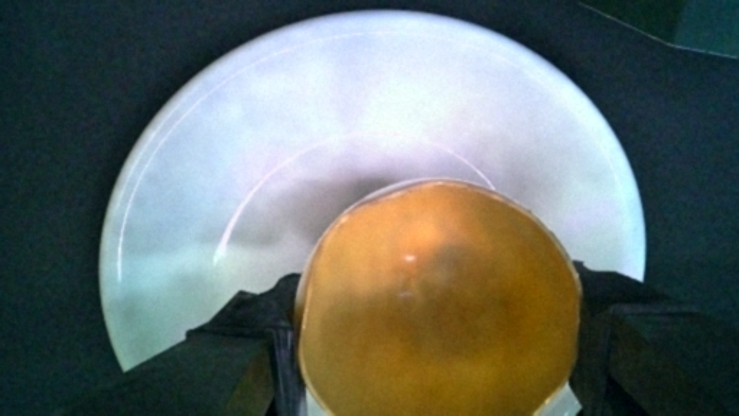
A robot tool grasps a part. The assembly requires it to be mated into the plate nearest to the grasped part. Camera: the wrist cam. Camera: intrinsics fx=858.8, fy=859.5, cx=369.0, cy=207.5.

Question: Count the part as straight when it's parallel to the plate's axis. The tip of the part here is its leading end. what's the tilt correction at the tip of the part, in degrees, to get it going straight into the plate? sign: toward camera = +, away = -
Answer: +10°
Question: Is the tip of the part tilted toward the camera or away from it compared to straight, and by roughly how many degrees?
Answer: Away from the camera, 10°
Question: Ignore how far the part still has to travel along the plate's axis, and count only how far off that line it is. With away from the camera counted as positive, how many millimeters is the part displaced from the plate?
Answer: -1 mm
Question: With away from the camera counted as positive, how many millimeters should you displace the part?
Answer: 1 mm
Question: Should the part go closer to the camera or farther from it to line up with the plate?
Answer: Farther
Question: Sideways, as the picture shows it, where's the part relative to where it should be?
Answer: Too far right
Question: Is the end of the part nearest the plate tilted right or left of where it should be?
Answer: left
